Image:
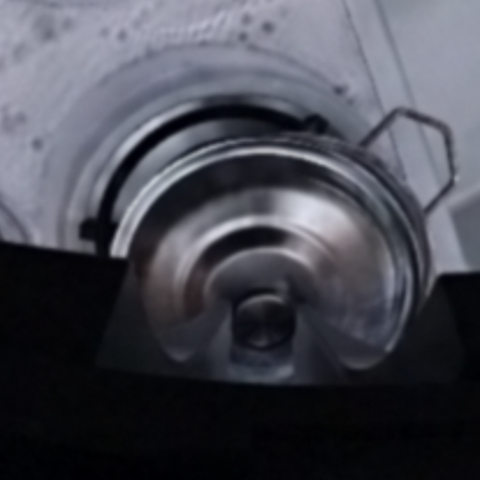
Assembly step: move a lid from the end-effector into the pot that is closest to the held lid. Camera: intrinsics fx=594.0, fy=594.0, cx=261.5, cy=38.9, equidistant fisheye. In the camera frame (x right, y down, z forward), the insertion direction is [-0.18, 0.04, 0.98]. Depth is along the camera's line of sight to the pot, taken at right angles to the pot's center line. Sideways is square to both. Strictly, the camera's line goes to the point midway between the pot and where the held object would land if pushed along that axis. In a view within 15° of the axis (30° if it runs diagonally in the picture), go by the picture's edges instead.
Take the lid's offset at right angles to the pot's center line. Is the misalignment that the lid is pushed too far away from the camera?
No
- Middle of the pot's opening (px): (290, 290)
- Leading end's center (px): (264, 290)
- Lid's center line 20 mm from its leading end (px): (263, 319)
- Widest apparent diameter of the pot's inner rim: 300 px
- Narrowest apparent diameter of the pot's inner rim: 267 px
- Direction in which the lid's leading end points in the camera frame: [0.02, 0.03, 1.00]
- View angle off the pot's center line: 26°
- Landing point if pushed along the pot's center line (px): (257, 277)
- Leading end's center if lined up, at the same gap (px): (299, 304)
